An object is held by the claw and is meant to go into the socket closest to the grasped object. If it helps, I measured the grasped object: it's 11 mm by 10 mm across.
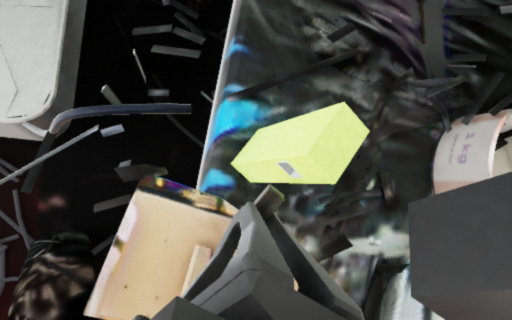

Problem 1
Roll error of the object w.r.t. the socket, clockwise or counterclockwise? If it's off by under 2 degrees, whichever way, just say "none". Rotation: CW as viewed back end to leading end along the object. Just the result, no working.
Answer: counterclockwise

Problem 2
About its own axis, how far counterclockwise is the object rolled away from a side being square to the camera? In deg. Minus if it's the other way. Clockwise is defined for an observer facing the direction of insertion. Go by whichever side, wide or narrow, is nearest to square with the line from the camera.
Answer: -12

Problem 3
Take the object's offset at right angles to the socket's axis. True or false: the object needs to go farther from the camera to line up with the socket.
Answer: True

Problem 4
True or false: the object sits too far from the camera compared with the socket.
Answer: False

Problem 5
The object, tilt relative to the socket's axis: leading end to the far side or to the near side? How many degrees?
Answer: 27 degrees to the near side

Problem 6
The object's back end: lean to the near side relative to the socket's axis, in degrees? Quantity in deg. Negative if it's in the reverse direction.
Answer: -27

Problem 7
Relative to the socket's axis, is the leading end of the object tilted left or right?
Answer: right

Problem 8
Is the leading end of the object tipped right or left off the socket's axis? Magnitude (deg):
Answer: 4 degrees right

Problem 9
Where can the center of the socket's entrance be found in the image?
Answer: [289, 169]

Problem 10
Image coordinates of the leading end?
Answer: [277, 191]

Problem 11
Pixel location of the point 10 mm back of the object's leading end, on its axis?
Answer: [266, 204]

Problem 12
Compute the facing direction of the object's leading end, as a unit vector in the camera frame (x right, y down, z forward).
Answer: [0.62, -0.77, -0.16]

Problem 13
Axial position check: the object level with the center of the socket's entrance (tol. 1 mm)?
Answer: no

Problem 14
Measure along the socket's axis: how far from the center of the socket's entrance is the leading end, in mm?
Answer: 16.2 mm

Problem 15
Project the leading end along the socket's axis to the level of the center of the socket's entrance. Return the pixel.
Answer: [292, 169]

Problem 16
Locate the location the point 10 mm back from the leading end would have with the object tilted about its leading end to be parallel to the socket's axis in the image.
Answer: [267, 205]
